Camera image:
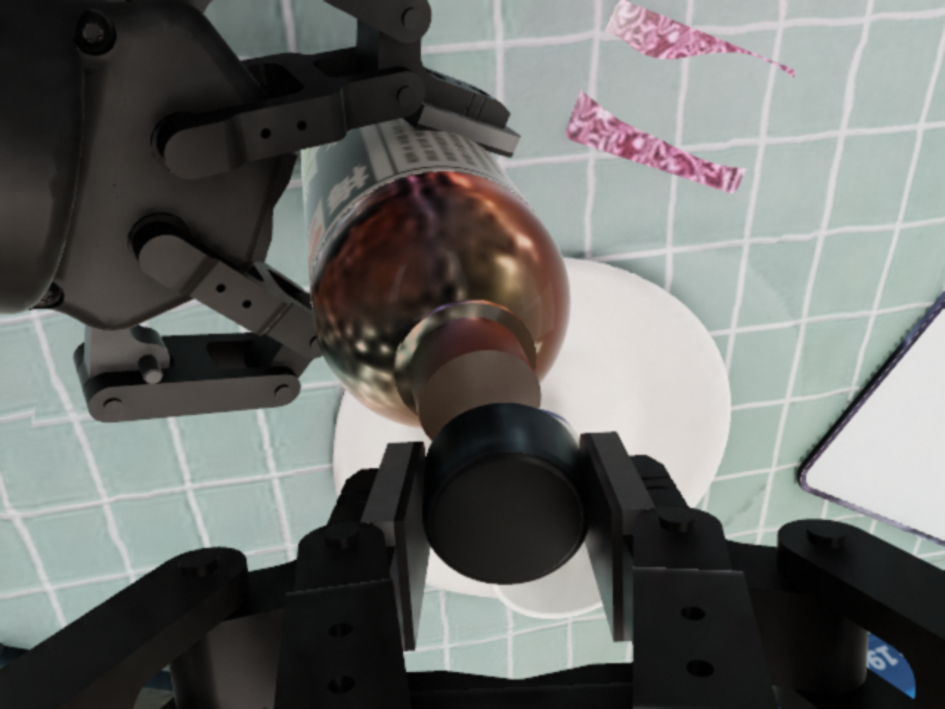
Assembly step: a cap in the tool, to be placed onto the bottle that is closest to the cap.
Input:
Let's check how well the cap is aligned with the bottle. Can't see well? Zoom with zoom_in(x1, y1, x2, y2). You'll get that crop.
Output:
zoom_in(360, 300, 630, 570)
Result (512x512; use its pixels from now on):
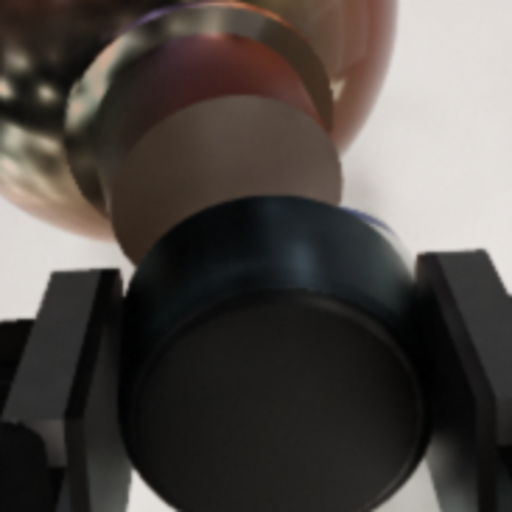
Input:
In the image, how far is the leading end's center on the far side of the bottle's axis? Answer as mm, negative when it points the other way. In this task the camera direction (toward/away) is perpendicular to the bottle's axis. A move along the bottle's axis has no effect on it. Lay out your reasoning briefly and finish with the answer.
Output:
Leading end at (270, 323), bottle at (228, 199)
Gap along the axis ≈ 10.1 mm
Pushed straight on, it lands at (248, 266)
Its miss has a component of 69.9 px farther from the camera
Scale that way ≈ 7.54 px/mm
Offset = 69.9 / 7.54 = 9.3 mm
So: 9.3
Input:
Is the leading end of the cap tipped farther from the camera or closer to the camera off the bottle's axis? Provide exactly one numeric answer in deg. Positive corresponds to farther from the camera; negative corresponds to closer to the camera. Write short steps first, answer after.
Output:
Leading end at (270, 323)
10 mm back along its center line: (275, 381)
If it were straight, that would be at (294, 386)
The difference has a component of 9.9 px closer to the camera
At about 7.73 px/mm, that's 9.9 / 7.73 = 1.3 mm
Its rear end leans asin(1.3 / 10) = 7° that way, so its leading end points farther from the camera
So: 7
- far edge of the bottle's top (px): (261, 287)
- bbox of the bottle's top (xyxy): [110, 94, 343, 296]
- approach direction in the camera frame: [-0.20, -0.49, 0.85]
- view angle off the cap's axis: 34°
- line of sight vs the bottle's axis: 35°
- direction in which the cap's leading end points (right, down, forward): [-0.01, -0.43, 0.90]
